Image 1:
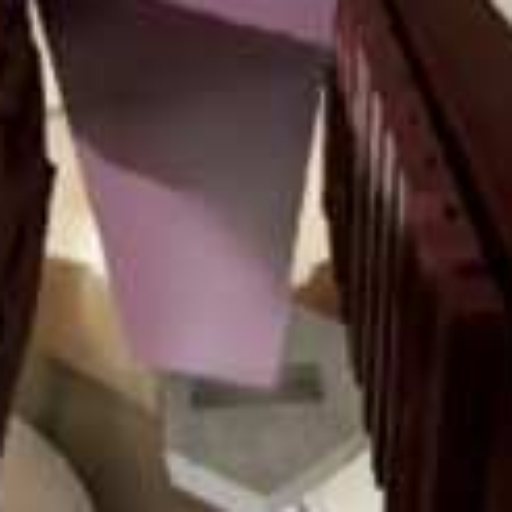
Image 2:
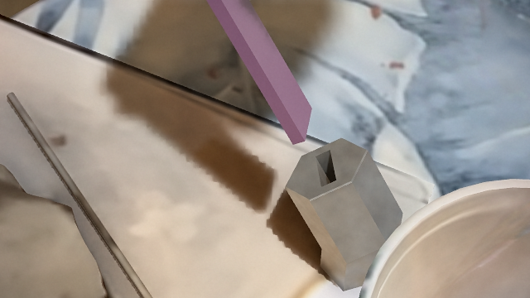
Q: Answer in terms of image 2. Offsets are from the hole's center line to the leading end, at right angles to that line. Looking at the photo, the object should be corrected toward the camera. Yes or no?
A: No
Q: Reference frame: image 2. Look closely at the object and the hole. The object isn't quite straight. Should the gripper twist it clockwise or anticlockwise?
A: anticlockwise
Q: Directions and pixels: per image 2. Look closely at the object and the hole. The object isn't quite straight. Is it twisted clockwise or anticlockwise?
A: clockwise
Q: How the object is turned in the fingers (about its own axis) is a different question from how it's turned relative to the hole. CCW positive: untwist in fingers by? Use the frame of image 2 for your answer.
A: +13°
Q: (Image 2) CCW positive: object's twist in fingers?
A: -13°
